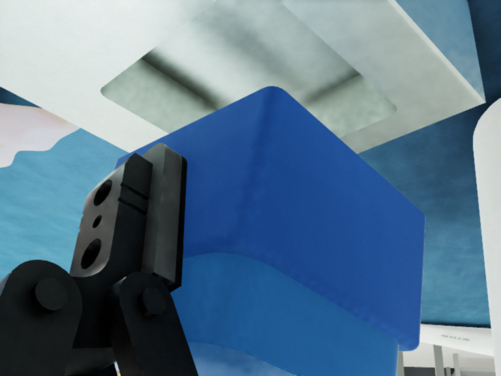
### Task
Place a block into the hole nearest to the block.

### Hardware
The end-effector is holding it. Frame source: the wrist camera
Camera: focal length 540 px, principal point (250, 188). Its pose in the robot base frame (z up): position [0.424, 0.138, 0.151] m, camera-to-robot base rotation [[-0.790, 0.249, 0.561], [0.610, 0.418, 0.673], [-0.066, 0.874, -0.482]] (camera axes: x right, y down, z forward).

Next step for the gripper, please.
Tilt the block's tail end 8° right, pivoting on its leading end. Shift the block 7.6 mm left and 1.3 mm toward the camera. Then push it straight in.
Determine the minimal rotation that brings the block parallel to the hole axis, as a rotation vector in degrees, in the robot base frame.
[-5, -6, 0]
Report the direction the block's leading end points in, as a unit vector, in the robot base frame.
[-0.10, 0.09, -0.99]
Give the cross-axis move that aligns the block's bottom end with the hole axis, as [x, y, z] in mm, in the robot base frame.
[5.1, -5.9, 0.0]
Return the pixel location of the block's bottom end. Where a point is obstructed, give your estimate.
(267, 188)
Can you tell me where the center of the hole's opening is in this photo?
(247, 101)
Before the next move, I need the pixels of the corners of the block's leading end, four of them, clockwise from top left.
(112, 160), (275, 80), (430, 218), (262, 251)
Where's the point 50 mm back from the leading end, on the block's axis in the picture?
(228, 366)
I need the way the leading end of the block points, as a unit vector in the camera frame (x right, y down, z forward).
[0.20, -0.85, 0.49]
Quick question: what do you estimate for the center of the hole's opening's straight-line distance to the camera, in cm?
16.9 cm
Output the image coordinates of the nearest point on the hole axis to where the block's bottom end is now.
(240, 184)
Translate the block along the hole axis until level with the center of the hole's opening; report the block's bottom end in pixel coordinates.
(272, 105)
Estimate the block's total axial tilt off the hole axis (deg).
8°
